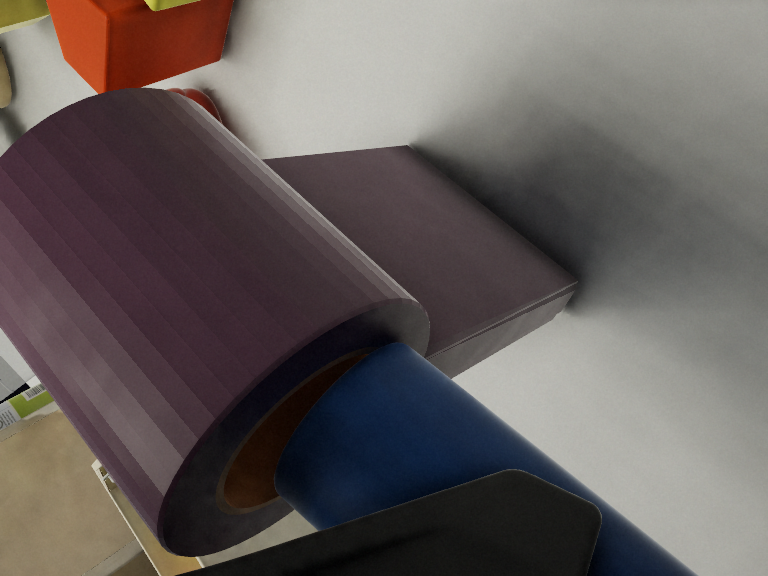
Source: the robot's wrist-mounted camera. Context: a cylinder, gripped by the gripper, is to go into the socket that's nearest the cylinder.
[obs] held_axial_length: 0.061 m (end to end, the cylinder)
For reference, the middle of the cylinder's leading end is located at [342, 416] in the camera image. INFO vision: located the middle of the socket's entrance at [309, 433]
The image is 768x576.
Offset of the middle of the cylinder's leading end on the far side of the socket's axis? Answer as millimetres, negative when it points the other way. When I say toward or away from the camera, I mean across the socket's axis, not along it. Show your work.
Leading end at [342, 416], socket at [309, 433]
Gap along the axis ≈ 1.1 mm
Pushed straight in, it lands at [337, 411]
Its miss has a component of 3.1 px to the far side
Scale that way ≈ 2.27 px/mm
Offset = 3.1 / 2.27 = 1.4 mm
So: +1.4

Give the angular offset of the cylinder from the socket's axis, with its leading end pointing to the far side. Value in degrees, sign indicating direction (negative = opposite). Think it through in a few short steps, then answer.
If it were straight, the cylinder would be seen about 71° from end-on
It's seen about 73° from end-on
Its back end leans 73 - 71 = 2° to the far side, so its leading end points to the near side
So: -2

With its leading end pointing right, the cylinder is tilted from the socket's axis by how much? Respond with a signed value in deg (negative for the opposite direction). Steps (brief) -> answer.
Leading end at [342, 416]
10 mm back along its center line: [391, 459]
If it were straight, that would be at [386, 463]
The difference has a component of 5.9 px right
At about 6.88 px/mm, that's 5.9 / 6.88 = 0.9 mm
Its back end leans asin(0.9 / 10) = 5° that way, so its leading end points left
So: -5

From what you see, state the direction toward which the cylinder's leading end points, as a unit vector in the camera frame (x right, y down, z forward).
[-0.74, -0.58, 0.35]

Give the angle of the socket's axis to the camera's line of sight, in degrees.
70
